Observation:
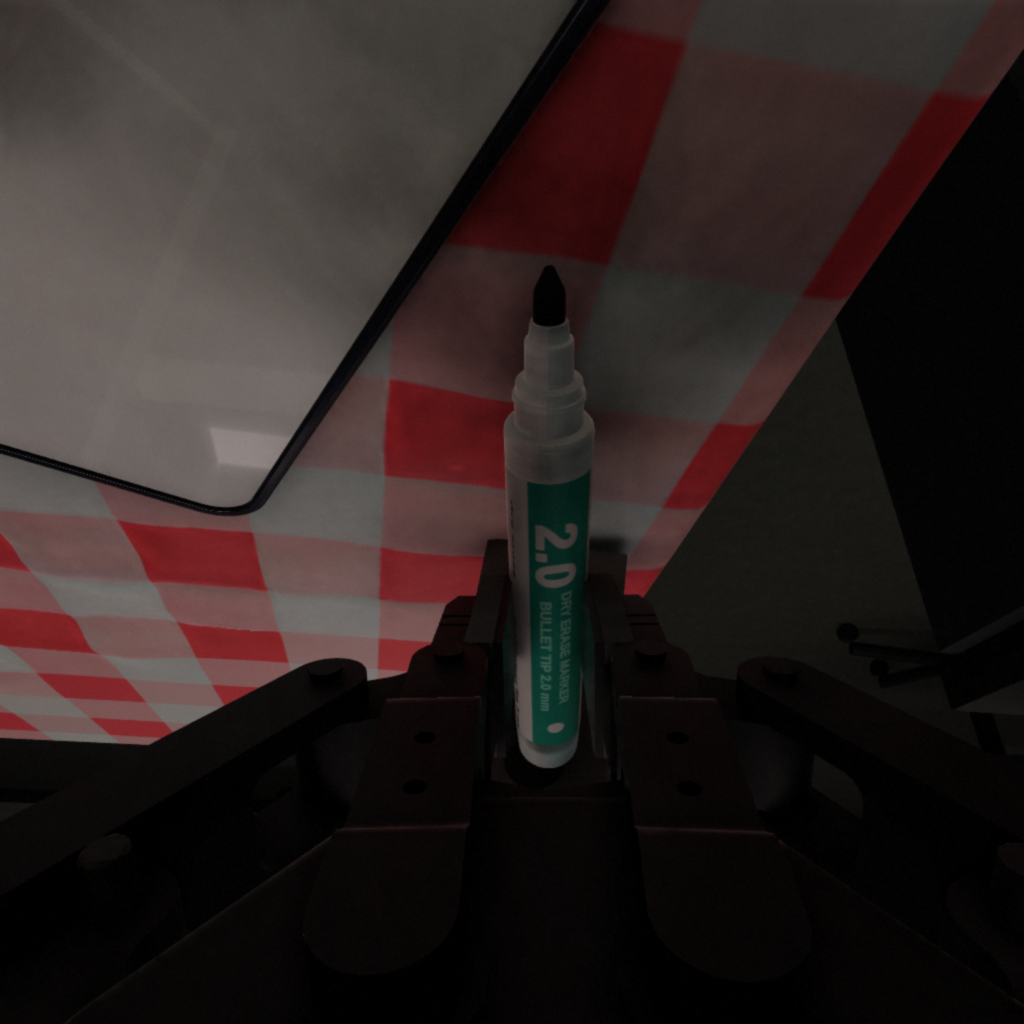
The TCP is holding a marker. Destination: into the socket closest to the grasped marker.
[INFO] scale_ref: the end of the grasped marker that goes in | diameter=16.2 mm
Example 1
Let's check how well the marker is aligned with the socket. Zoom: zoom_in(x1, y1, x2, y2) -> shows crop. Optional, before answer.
zoom_in(370, 540, 670, 840)
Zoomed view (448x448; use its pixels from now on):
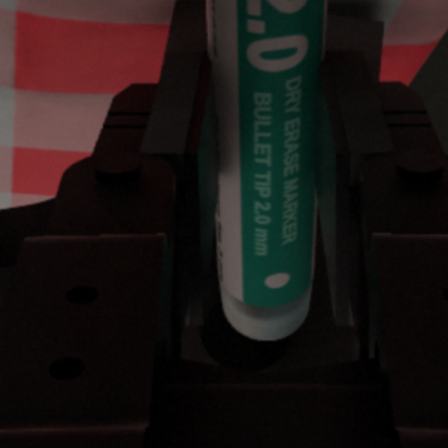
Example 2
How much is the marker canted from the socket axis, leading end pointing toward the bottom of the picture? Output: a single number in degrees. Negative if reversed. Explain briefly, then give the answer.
Leading end at (265, 305)
50 mm back along its center line: (266, 110)
If it were straight, that would be at (268, 214)
The difference has a component of 111.5 px toward the top of the picture
At about 6.68 px/mm, that's 111.5 / 6.68 = 16.7 mm
Its back end leans asin(16.7 / 50) = 20° that way, so its leading end points toward the bottom of the picture
Answer: 20
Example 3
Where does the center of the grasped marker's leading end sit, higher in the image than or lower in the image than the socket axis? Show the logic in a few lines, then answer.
Leading end at (265, 305), socket at (245, 323)
Gap along the axis ≈ 6.9 mm
Pushed straight in, it lands at (265, 314)
Its miss has a component of 8.5 px toward the top of the picture
Scale that way ≈ 5.65 px/mm
Offset = 8.5 / 5.65 = 1.5 mm
Answer: Higher
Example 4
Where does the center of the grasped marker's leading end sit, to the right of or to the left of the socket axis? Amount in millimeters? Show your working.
Leading end at (265, 305), socket at (245, 323)
Gap along the axis ≈ 6.9 mm
Pushed straight in, it lands at (265, 314)
Its miss has a component of 19.8 px to the right
Scale that way ≈ 5.5 px/mm
Offset = 19.8 / 5.5 = 3.6 mm
Answer: 3.6 mm right
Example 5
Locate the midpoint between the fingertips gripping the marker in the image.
(267, 132)
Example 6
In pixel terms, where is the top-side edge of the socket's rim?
(245, 276)
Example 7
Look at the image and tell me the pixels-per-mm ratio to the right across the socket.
5.5
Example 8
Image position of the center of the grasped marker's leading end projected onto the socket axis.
(245, 314)
